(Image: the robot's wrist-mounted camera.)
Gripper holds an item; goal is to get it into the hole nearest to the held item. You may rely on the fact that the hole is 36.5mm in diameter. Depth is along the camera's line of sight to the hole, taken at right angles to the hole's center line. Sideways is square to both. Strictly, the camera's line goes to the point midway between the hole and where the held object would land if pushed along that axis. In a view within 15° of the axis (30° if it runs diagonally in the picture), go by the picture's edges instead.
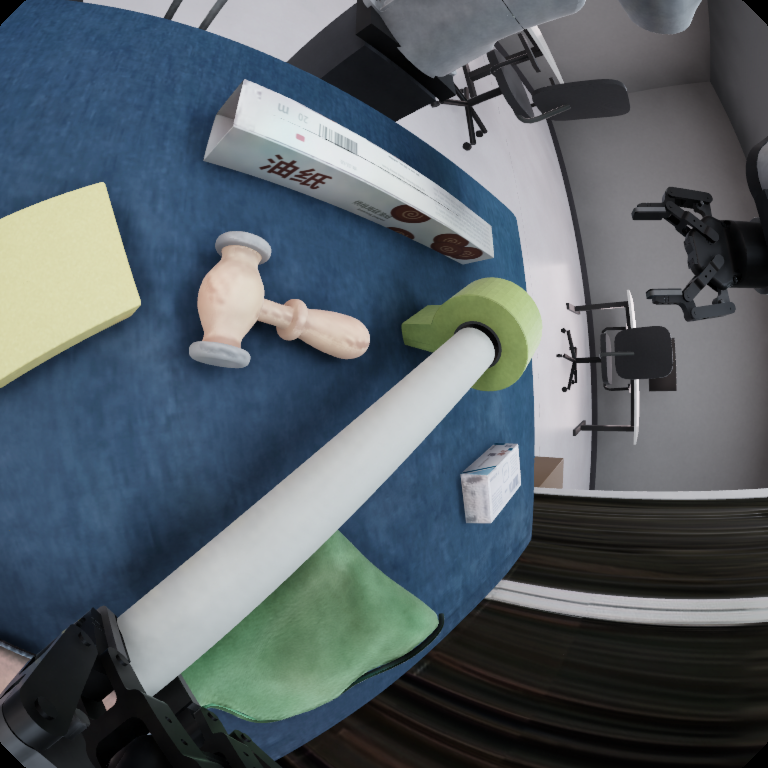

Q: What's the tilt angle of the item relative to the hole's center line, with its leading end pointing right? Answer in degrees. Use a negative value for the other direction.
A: +1.9
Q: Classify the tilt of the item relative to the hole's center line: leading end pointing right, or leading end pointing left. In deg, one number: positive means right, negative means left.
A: +1.9
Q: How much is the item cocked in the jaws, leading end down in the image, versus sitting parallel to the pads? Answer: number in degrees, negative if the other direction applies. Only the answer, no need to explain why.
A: 0.0
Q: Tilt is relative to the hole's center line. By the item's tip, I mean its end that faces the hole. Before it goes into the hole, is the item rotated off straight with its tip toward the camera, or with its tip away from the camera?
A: It's rotated with its tip toward the camera.
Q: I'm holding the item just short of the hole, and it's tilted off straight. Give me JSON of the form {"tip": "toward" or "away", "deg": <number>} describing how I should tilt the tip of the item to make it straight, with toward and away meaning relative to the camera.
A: {"tip": "away", "deg": 2.5}
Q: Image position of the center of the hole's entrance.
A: (476, 345)
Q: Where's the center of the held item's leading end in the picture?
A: (473, 348)
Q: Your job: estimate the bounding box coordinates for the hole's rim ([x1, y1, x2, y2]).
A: [455, 323, 498, 366]
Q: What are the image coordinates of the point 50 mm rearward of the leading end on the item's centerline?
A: (440, 381)
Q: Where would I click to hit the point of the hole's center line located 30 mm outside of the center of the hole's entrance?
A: (460, 363)
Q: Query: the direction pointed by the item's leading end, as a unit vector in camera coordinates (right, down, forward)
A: [0.61, -0.50, 0.61]
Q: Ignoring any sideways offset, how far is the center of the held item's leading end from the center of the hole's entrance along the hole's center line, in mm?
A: 5 mm
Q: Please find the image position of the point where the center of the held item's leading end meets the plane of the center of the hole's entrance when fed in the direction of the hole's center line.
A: (475, 346)
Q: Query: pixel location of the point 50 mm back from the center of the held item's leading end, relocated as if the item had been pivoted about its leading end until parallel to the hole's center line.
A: (444, 381)
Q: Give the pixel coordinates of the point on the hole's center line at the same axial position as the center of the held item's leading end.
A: (474, 348)
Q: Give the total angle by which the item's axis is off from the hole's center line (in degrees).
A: 3.2°
